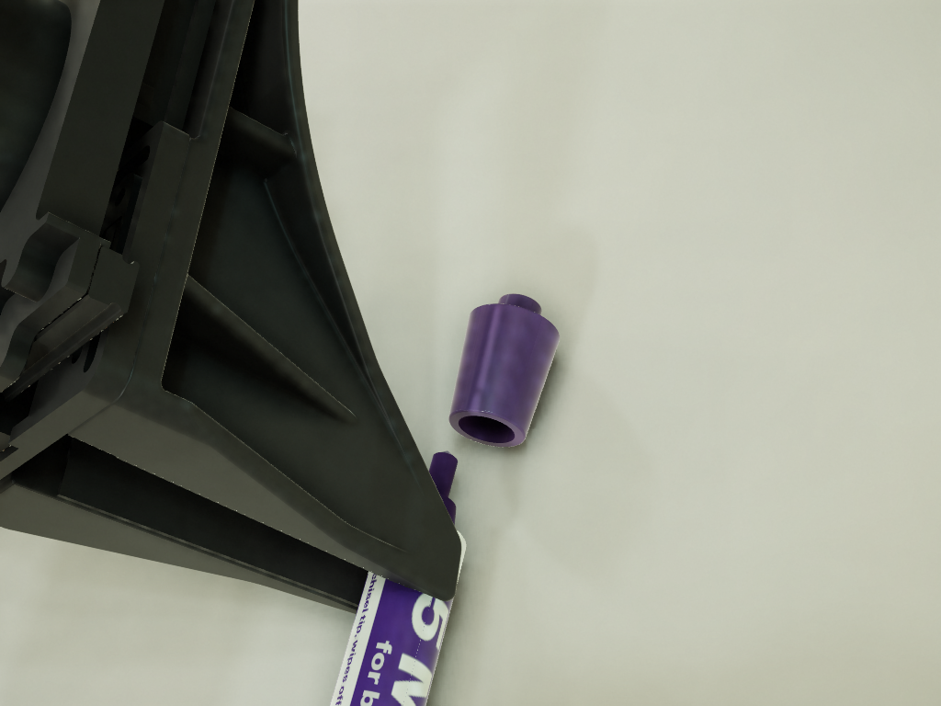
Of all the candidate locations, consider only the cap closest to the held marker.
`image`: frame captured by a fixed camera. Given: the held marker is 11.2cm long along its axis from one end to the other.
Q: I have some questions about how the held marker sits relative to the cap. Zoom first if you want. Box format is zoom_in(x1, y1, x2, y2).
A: zoom_in(370, 350, 570, 550)
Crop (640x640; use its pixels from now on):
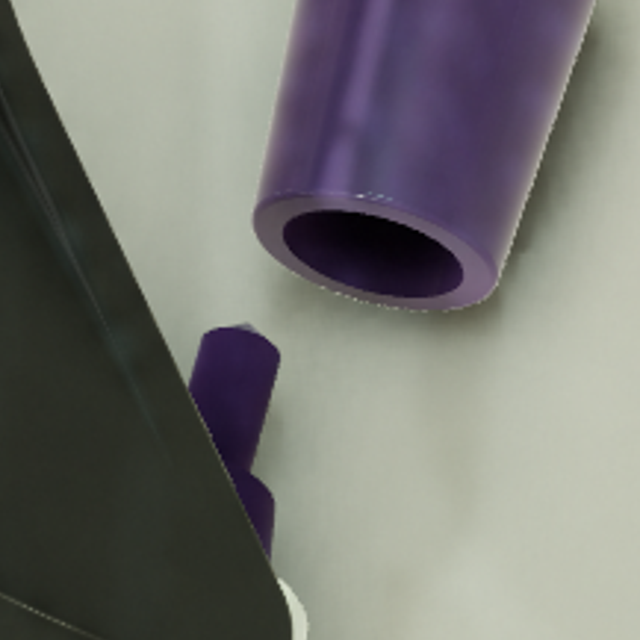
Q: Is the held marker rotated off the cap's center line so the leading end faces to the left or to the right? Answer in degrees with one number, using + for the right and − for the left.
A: 0
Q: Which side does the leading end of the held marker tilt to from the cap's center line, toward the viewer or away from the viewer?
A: away
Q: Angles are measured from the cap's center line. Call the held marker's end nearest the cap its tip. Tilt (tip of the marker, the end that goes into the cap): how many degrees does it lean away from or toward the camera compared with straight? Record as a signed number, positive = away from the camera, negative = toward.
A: 8°
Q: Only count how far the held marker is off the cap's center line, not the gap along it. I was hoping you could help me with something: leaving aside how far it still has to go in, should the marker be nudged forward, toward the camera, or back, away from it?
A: forward
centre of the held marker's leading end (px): [248, 322]
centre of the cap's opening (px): [372, 254]
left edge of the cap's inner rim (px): [282, 229]
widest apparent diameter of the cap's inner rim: 187 px
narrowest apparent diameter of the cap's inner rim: 75 px
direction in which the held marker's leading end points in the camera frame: [0.22, -0.80, 0.55]
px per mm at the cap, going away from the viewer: 6.7
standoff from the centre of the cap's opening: 4 mm
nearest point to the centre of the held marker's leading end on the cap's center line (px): [354, 320]
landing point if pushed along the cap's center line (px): [266, 257]
